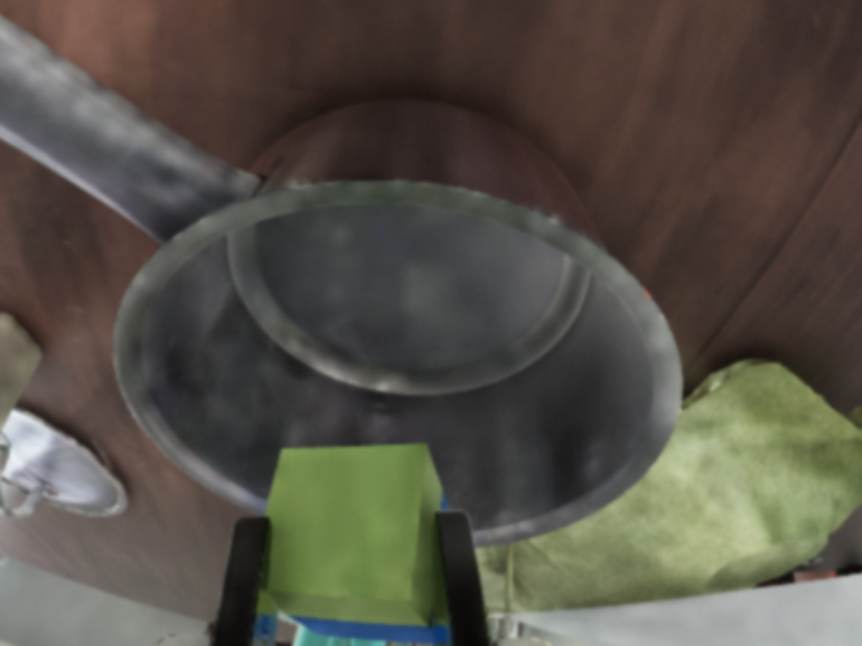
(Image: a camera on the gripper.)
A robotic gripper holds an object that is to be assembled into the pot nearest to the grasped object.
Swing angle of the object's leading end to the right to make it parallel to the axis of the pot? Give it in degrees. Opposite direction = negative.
-1
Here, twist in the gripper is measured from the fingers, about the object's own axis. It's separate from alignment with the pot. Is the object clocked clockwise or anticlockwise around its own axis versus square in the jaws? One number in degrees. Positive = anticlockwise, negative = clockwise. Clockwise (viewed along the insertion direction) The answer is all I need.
16
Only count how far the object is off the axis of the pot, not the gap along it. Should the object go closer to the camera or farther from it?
Farther
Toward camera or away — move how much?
8 mm away from the camera.
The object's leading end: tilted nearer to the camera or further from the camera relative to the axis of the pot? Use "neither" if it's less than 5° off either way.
neither
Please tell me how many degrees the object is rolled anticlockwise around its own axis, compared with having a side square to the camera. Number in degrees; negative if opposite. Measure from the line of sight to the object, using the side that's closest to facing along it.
19
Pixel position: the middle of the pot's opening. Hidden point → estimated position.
(388, 442)
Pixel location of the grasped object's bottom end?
(376, 491)
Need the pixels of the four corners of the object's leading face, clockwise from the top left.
(281, 448), (426, 442), (455, 525), (340, 525)
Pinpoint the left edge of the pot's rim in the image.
(138, 407)
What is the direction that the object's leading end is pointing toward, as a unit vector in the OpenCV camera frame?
[0.18, -0.77, 0.61]
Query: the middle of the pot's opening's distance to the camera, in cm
14.3 cm
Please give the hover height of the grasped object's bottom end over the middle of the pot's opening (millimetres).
19
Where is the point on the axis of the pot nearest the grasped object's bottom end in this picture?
(380, 507)
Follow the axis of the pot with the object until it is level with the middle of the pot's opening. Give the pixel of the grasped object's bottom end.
(385, 424)
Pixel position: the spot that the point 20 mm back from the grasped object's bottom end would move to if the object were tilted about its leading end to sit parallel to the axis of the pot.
(365, 570)
